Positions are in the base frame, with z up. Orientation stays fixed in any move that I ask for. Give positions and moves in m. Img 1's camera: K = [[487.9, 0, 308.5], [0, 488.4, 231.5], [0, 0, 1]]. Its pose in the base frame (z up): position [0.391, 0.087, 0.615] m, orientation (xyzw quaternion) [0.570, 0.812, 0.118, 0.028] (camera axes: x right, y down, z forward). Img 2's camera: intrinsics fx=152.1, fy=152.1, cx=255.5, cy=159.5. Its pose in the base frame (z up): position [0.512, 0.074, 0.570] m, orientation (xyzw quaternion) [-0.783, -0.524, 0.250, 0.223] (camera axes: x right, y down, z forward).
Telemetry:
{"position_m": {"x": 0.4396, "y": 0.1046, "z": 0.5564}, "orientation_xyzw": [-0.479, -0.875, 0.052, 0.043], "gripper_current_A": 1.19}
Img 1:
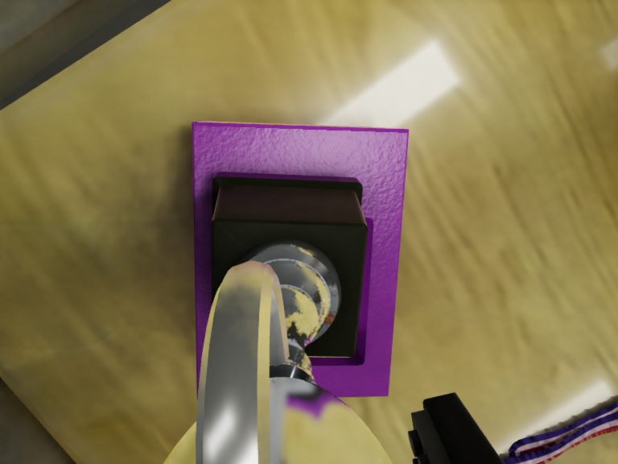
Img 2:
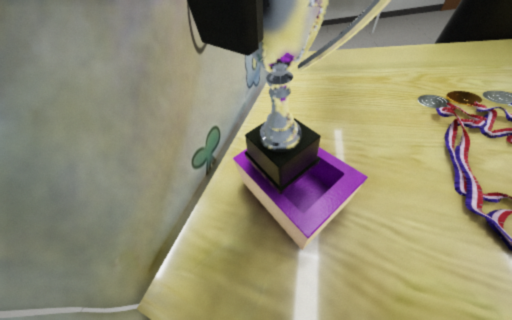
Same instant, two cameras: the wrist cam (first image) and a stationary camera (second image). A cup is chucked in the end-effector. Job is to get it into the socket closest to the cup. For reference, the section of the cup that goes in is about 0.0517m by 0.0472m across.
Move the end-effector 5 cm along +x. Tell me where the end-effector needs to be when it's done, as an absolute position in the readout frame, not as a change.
{"x": 0.4896, "y": 0.1046, "z": 0.5564}
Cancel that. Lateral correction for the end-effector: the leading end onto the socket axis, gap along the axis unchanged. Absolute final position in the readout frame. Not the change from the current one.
{"x": 0.4553, "y": 0.1154, "z": 0.5564}
